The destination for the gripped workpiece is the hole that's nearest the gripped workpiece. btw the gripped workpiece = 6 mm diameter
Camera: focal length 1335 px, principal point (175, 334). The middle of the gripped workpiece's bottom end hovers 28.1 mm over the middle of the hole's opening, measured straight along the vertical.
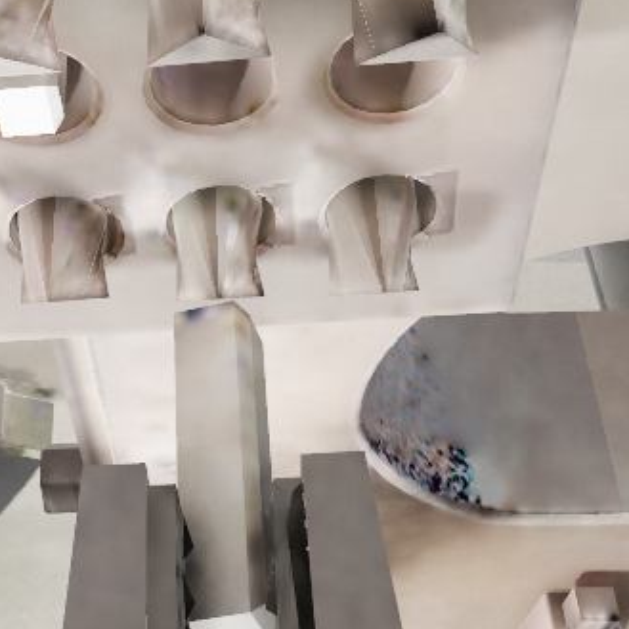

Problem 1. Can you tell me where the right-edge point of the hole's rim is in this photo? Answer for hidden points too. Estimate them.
(276, 82)

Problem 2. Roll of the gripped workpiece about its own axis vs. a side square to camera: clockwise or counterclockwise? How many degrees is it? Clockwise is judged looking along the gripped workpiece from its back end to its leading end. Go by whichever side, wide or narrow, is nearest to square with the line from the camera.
15 degrees counterclockwise

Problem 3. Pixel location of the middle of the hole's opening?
(212, 86)

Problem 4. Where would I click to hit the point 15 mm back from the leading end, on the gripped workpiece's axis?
(227, 487)

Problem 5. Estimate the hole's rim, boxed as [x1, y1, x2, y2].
[149, 37, 275, 131]

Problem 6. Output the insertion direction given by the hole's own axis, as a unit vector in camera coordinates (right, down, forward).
[-0.02, -0.81, 0.59]

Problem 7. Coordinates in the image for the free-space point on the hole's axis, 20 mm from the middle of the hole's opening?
(220, 250)

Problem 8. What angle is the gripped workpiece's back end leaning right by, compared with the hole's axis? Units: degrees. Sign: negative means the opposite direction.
0

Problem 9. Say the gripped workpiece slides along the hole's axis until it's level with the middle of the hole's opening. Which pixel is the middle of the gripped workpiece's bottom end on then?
(209, 85)

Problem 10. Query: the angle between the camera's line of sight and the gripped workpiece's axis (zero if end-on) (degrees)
53

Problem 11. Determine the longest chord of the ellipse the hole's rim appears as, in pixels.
126

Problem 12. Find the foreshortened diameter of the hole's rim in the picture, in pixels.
94

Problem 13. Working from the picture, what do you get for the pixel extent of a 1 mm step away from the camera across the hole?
7.9

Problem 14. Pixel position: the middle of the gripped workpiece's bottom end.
(220, 326)

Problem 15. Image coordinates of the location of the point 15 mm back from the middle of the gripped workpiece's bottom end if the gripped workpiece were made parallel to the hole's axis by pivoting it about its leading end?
(227, 488)
